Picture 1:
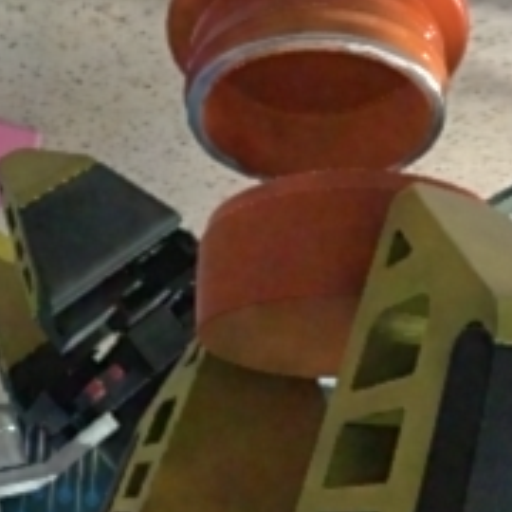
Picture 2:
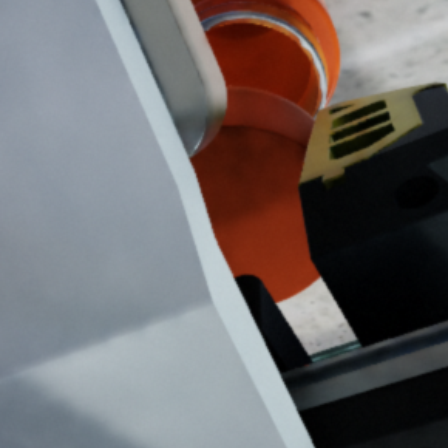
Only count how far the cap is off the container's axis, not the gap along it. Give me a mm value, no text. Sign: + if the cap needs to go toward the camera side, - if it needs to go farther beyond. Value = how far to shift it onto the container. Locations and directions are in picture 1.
15
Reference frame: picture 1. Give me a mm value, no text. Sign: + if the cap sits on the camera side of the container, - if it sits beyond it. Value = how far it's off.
-15
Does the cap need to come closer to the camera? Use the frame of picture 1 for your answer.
Yes.
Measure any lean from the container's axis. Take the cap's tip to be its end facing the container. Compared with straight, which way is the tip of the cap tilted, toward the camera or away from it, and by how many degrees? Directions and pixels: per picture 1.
Toward the camera, 3°
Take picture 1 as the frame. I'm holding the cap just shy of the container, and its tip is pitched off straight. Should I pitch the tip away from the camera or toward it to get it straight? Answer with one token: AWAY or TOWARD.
AWAY
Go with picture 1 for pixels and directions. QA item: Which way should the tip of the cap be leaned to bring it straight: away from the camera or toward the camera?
The tip should be leaned 3° away from the camera.
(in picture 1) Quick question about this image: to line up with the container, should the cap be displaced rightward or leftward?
It should be displaced leftward.
